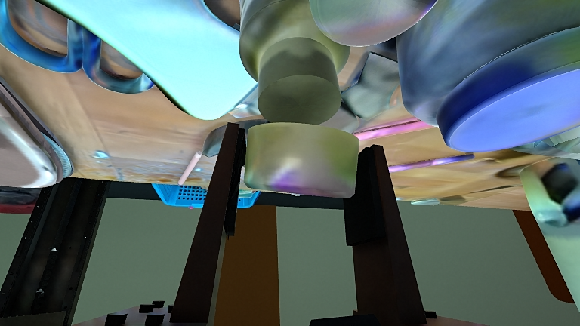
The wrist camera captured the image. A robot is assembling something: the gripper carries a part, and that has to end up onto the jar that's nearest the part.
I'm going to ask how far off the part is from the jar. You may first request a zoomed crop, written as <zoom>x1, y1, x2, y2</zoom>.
<zoom>170, 10, 390, 230</zoom>
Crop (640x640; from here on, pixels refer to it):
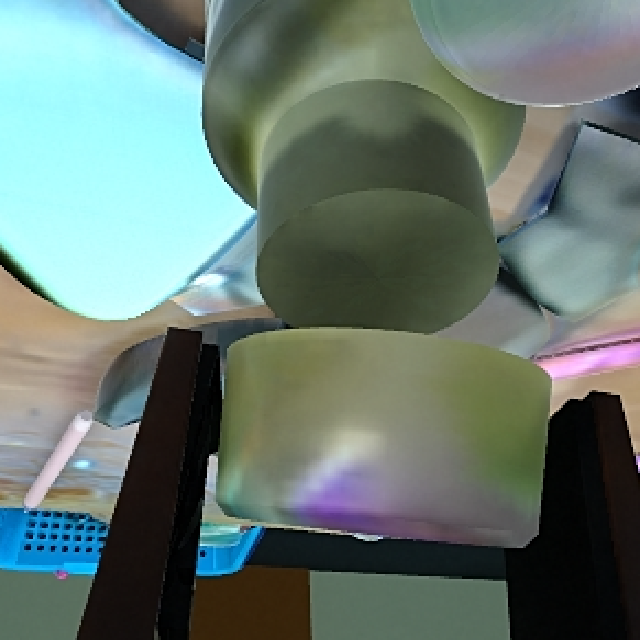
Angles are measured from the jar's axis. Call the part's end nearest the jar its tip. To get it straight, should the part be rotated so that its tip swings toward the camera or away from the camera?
Away from the camera
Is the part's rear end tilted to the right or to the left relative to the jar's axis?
Left
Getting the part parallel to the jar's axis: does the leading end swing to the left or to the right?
Left
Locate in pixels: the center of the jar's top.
x=379, y=279
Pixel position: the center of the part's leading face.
x=387, y=375
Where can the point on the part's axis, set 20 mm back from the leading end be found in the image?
x=373, y=510
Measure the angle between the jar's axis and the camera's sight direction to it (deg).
51.7 degrees
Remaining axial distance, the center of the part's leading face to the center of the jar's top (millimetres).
17.7 mm
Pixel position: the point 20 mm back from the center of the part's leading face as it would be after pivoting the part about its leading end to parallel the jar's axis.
x=399, y=503
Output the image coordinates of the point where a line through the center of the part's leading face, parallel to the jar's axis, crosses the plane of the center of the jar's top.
x=378, y=279
